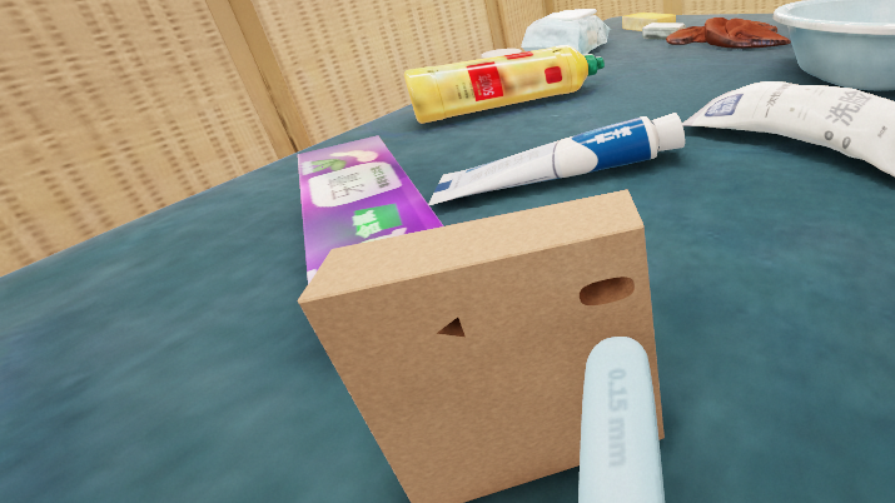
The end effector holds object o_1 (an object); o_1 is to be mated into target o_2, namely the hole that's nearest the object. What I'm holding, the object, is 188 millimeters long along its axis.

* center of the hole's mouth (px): [607, 291]
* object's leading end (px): [617, 338]
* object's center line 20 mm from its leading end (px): [617, 418]
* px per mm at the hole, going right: 3.6
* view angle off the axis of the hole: 43°
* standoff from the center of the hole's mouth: 16 mm
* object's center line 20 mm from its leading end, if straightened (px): [636, 414]
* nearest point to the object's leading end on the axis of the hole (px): [618, 336]
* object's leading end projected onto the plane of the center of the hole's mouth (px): [606, 293]
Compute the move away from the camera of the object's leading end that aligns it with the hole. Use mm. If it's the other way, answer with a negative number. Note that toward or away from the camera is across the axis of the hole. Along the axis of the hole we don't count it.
-1
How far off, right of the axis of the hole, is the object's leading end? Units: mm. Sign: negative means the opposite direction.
0
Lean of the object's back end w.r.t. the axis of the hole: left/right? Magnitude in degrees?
11° left
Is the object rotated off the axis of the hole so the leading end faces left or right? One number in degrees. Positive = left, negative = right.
-11
